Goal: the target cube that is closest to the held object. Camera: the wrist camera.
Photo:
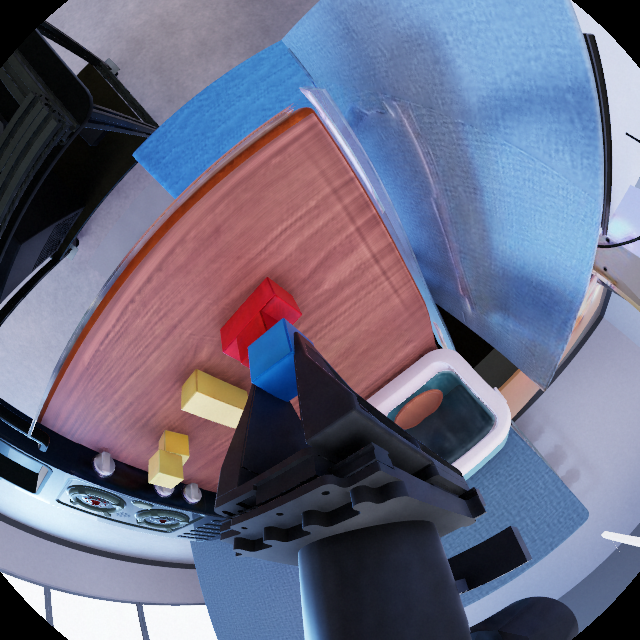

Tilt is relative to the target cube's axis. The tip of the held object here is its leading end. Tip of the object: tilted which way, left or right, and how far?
5.3° to the right

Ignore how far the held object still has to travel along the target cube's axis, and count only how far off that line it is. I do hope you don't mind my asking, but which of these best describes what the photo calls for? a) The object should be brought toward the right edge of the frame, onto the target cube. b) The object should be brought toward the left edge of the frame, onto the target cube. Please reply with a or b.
b

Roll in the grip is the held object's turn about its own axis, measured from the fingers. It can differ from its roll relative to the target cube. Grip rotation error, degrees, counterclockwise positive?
-5.6°

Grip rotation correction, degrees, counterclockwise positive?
+5.6°

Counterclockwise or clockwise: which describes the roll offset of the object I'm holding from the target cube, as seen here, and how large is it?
Clockwise, 5.1°.

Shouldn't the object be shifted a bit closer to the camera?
No

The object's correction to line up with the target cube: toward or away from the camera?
Away

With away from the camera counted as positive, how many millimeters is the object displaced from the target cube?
-14.5 mm
